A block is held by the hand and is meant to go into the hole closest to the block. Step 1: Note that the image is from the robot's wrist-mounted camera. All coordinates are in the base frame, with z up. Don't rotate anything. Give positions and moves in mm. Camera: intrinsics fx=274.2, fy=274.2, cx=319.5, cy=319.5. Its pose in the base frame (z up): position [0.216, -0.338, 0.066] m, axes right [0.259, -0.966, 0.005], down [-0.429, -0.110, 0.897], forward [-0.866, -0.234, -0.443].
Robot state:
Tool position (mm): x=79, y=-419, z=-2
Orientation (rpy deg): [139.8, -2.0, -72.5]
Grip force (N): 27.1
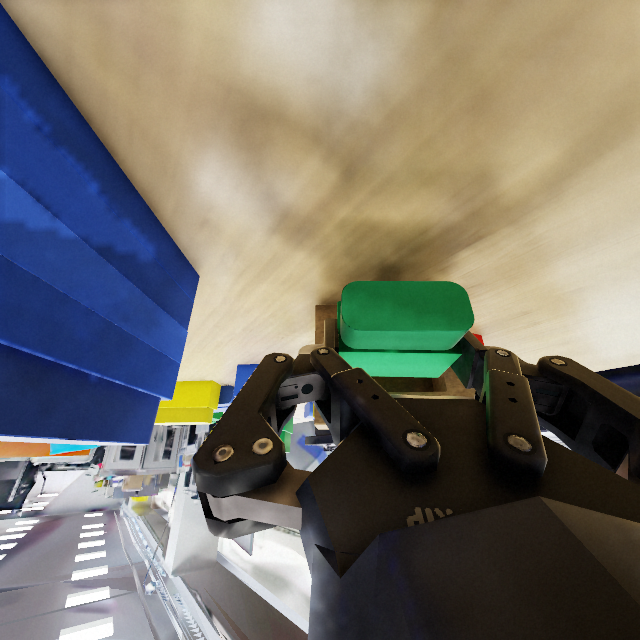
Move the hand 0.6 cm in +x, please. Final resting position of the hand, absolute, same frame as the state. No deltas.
x=85, y=-419, z=-2
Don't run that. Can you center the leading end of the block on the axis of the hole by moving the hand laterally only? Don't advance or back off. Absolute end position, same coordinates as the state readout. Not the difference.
x=80, y=-423, z=5
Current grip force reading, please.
27.1 N
